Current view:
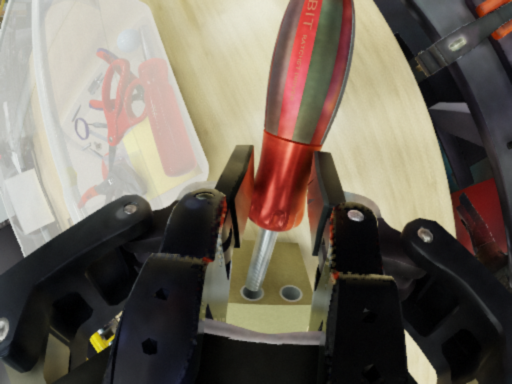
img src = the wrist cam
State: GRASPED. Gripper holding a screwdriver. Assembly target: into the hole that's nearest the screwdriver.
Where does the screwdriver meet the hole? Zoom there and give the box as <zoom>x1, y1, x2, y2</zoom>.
<zoom>190, 240, 290, 340</zoom>
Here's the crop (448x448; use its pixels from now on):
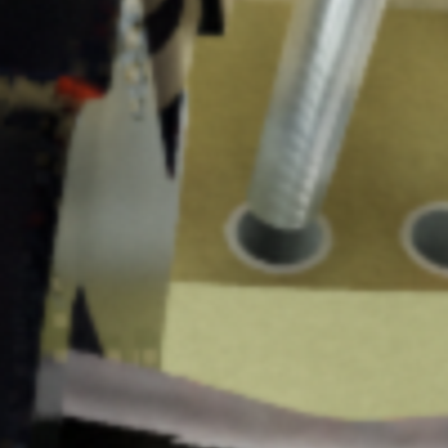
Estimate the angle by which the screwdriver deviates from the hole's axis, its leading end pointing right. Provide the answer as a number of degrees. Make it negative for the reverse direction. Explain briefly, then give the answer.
Leading end at [282, 203]
30 mm back along its center line: [329, 39]
If it were straight, that would be at [305, 29]
The difference has a component of 25.4 px right
At about 8.33 px/mm, that's 25.4 / 8.33 = 3.0 mm
Its back end leans asin(3.0 / 30) = 6° that way, so its leading end points left
Answer: -6
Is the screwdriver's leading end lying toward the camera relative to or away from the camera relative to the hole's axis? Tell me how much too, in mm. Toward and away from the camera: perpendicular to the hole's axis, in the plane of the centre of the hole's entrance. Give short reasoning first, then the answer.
Leading end at [282, 203], hole at [279, 233]
Gap along the axis ≈ 7.7 mm
Pushed straight in, it lands at [278, 241]
Its miss has a component of 8.3 px toward the camera
Scale that way ≈ 5.01 px/mm
Offset = 8.3 / 5.01 = 1.7 mm
Answer: 1.7 mm toward
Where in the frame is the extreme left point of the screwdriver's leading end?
[246, 196]
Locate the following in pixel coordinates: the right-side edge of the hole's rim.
[322, 238]
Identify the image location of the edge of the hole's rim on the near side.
[275, 264]
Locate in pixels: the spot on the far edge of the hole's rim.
[283, 203]
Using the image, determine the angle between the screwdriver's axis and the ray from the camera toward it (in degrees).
43
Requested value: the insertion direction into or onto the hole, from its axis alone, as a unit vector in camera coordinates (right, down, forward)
[-0.10, 0.92, 0.39]
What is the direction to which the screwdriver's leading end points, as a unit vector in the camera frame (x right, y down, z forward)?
[-0.19, 0.88, 0.43]
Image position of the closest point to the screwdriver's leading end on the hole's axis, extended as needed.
[284, 195]
